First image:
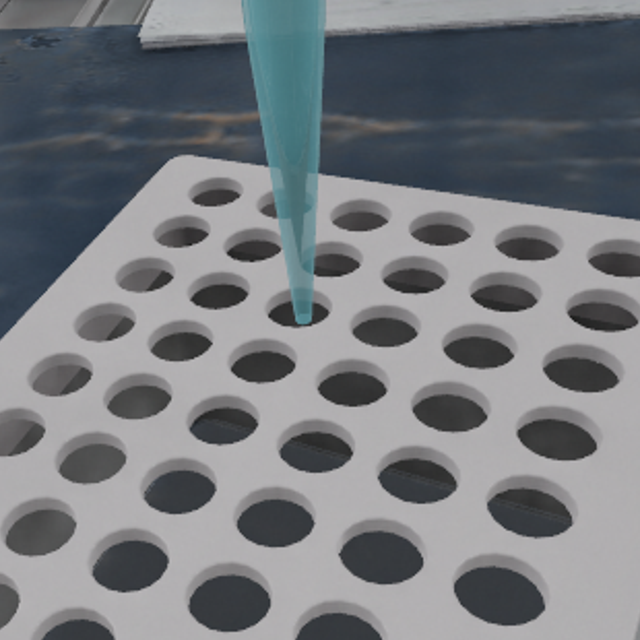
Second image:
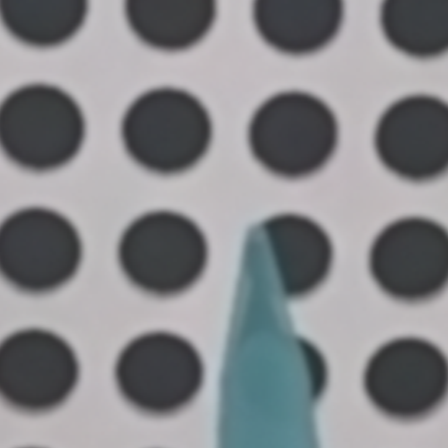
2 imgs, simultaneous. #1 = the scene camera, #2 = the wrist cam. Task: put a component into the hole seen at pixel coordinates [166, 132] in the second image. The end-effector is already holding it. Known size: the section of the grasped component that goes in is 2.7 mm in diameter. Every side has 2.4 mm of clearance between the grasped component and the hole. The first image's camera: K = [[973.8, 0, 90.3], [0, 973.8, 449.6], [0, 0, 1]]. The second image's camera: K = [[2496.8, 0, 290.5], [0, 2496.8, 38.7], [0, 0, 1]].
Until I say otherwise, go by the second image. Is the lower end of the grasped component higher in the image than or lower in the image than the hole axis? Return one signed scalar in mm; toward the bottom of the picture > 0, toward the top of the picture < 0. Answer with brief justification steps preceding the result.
Leading end at [255, 232], hole at [166, 132]
Gap along the axis ≈ 11.6 mm
Pushed straight in, it lands at [250, 197]
Its miss has a component of 65.3 px toward the bottom of the picture
Scale that way ≈ 11.68 px/mm
Offset = 65.3 / 11.68 = 5.6 mm
Answer: +5.6

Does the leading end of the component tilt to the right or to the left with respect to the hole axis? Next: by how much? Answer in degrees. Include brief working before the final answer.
Leading end at [255, 232]
30 mm back along its center line: [264, 378]
If it were straight, that would be at [271, 345]
The difference has a component of 7.4 px to the left
At about 14.81 px/mm, that's 7.4 / 14.81 = 0.5 mm
Its tail end leans asin(0.5 / 30) = 1° that way, so its leading end points to the right
Answer: right, 1 degree

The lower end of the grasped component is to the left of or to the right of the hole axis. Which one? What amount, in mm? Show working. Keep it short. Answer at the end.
Leading end at [255, 232], hole at [166, 132]
Gap along the axis ≈ 11.6 mm
Pushed straight in, it lands at [250, 197]
Its miss has a component of 83.1 px to the right
Scale that way ≈ 11.98 px/mm
Offset = 83.1 / 11.98 = 6.9 mm
Answer: right, 6.9 mm

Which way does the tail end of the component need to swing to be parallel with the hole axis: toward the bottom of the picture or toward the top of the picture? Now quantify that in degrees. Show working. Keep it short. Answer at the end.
Leading end at [255, 232]
30 mm back along its center line: [264, 378]
If it were straight, that would be at [271, 345]
The difference has a component of 33.8 px toward the bottom of the picture
At about 14.25 px/mm, that's 33.8 / 14.25 = 2.4 mm
Its tail end leans asin(2.4 / 30) = 5° that way, so its leading end points toward the top of the picture
Answer: up, 5 degrees
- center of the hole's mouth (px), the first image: [262, 359]
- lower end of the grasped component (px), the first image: [303, 319]
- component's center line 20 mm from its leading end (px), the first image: [292, 142]
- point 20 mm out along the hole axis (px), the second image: [167, 189]
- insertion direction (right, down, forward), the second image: [-0.05, -0.18, 0.98]
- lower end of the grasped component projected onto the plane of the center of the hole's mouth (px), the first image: [303, 404]

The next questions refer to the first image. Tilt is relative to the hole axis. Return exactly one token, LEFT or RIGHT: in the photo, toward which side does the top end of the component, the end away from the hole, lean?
LEFT

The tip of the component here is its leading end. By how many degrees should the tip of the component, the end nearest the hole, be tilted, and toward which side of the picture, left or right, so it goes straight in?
3° to the left
